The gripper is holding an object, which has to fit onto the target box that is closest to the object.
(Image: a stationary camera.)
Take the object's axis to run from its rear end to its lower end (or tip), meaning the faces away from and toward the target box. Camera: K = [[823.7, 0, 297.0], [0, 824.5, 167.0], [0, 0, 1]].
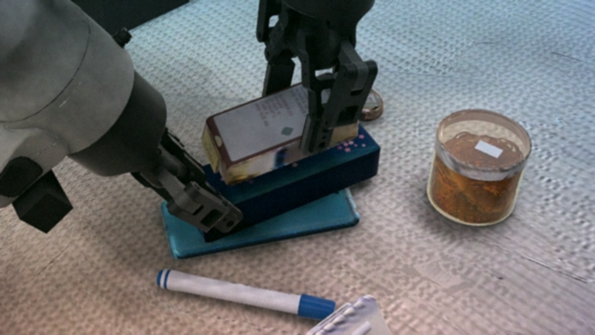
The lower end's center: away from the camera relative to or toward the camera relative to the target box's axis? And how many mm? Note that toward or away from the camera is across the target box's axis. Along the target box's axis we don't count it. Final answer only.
2.1 mm toward
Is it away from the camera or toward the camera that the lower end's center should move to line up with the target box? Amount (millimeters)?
2.1 mm away
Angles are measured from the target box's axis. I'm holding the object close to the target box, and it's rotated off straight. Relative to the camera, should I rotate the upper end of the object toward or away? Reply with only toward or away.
away
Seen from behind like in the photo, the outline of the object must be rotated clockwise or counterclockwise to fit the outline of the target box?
counterclockwise
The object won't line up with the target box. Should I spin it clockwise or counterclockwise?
Spin it 3° counterclockwise.
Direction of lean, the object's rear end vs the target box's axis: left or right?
left
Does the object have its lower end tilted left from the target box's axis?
no
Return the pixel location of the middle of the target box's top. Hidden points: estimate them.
(282, 160)
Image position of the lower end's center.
(281, 137)
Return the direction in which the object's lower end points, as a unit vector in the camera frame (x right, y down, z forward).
[0.02, 0.68, 0.74]
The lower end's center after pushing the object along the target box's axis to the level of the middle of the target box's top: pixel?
(281, 161)
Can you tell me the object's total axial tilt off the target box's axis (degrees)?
6
